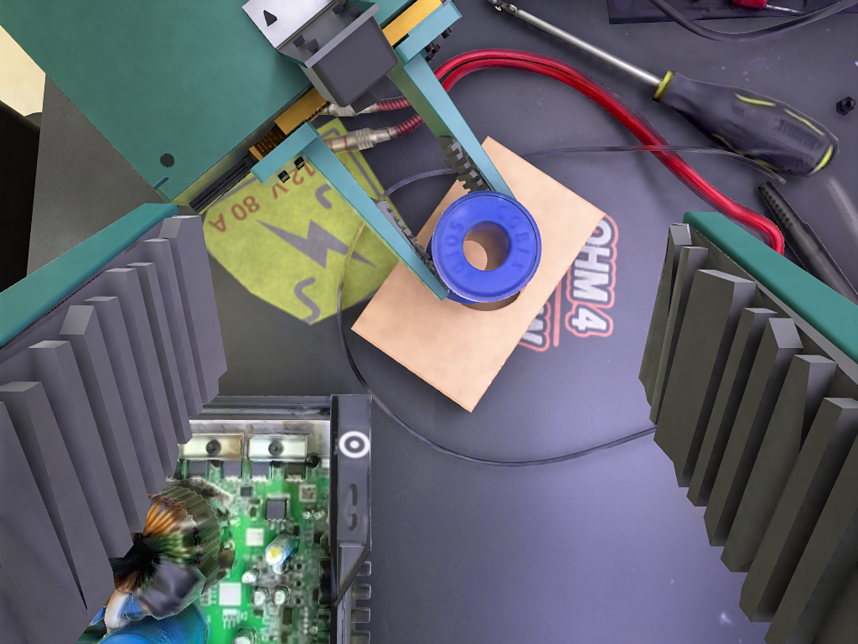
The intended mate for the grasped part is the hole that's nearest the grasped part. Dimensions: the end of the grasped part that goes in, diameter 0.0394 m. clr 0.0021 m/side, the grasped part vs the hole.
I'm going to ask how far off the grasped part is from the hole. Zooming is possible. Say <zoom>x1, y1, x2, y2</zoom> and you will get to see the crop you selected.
<zoom>340, 170, 590, 420</zoom>
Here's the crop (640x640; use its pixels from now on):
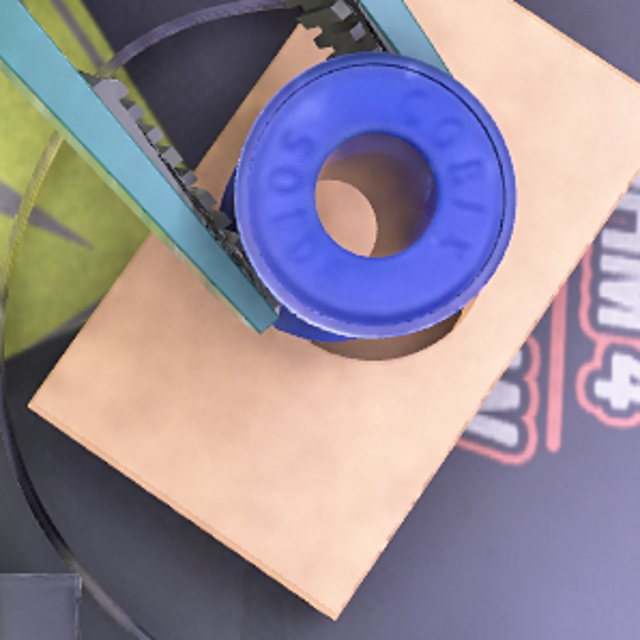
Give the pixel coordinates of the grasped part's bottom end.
[329, 228]
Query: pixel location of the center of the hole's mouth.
[372, 243]
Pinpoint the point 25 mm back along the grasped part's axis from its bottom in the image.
[350, 215]
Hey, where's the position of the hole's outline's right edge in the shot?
[490, 243]
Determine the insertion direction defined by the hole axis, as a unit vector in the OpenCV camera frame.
[0.00, 0.11, 0.99]
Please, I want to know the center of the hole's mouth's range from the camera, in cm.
28.5 cm
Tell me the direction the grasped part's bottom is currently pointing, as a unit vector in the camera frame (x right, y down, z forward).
[-0.07, -0.02, 1.00]
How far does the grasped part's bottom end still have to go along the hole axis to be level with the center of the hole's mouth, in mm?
Hard to tell from nearly end-on: about 3 to 33 mm. A look from the side would help.
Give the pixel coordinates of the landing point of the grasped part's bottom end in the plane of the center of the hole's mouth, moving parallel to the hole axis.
[323, 248]
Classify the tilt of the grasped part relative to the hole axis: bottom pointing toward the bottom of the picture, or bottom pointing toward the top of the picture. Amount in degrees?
8° up
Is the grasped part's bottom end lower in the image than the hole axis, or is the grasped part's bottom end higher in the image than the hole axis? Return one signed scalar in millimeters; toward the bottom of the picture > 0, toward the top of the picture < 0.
0.9
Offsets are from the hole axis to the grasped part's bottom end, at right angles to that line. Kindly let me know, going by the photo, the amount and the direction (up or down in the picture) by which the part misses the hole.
Down, 0.9 mm
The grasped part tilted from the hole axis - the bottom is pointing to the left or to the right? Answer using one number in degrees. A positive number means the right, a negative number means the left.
-4
